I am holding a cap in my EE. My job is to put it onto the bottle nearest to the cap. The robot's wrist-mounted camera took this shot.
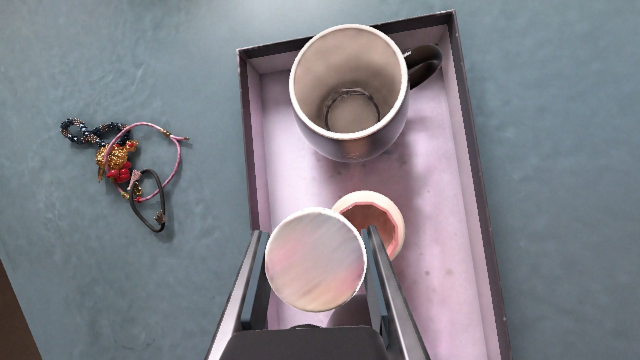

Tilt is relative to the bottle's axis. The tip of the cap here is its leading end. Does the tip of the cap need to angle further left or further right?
Further right

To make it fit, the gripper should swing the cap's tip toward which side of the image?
Right

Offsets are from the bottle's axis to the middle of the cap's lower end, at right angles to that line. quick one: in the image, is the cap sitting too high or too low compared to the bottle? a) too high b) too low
b

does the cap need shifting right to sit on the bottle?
yes

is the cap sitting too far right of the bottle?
no

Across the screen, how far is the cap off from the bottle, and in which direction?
22.1 mm to the left
